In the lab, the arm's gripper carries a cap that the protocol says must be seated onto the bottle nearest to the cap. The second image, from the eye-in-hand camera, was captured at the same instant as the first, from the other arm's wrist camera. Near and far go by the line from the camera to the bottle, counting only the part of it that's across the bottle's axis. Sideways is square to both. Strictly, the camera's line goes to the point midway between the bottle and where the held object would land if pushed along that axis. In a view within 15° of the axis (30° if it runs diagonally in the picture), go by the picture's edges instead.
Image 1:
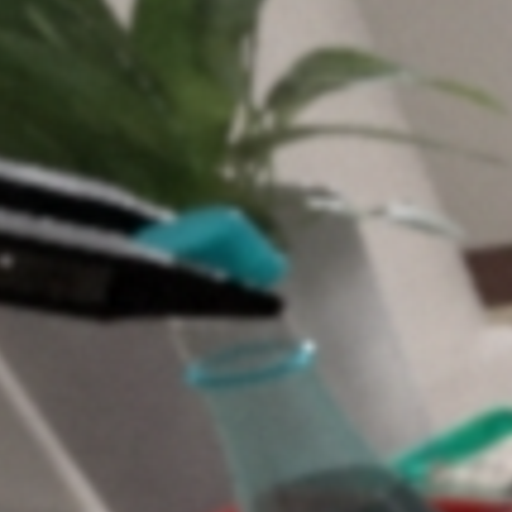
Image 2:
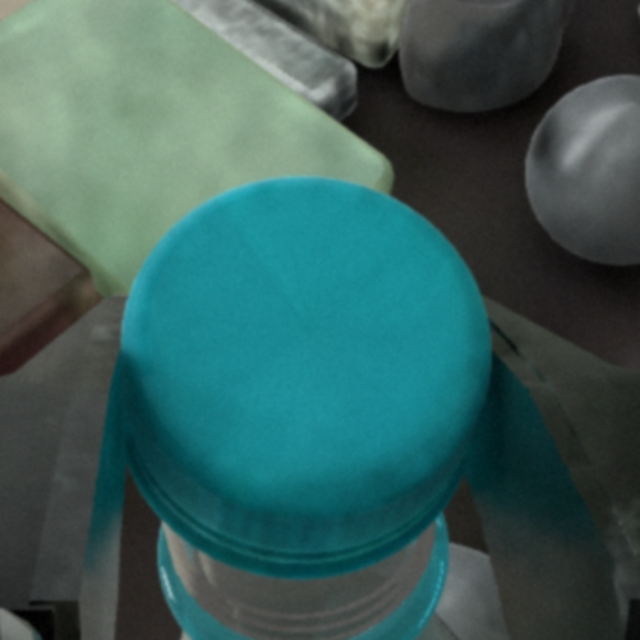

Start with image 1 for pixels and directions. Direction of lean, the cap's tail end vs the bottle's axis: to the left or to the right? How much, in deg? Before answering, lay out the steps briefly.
Bottom at [225, 288]
10 mm back along its center line: [197, 257]
If it were straight, that would be at [207, 253]
The difference has a component of 10.8 px to the left
At about 4.7 px/mm, that's 10.8 / 4.7 = 2.3 mm
Its tail end leans asin(2.3 / 10) = 13° that way, so its bottom points to the right
Answer: left, 13°
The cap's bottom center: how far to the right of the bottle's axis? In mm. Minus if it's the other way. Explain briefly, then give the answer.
Bottom at [225, 288], bottle at [223, 311]
Gap along the axis ≈ 6.1 mm
Pushed straight on, it lands at [236, 309]
Its miss has a component of 12.9 px to the right
Scale that way ≈ 4.55 px/mm
Offset = 12.9 / 4.55 = 2.8 mm
Answer: 2.8
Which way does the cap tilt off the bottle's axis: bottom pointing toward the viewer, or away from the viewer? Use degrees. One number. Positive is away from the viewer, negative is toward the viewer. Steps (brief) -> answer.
If it were straight, the cap would be seen about 76° from end-on
It's seen about 72° from end-on
Its tail end leans 76 - 72 = 4° toward the viewer, so its bottom points away from the viewer
Answer: 4
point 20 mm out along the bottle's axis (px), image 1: [186, 241]
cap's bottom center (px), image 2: [295, 405]
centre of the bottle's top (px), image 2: [295, 467]
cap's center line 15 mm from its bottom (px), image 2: [306, 341]
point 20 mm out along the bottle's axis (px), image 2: [284, 342]
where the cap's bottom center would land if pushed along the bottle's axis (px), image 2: [298, 441]
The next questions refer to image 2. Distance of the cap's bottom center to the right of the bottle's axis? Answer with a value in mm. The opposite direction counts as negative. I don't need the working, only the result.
0.5
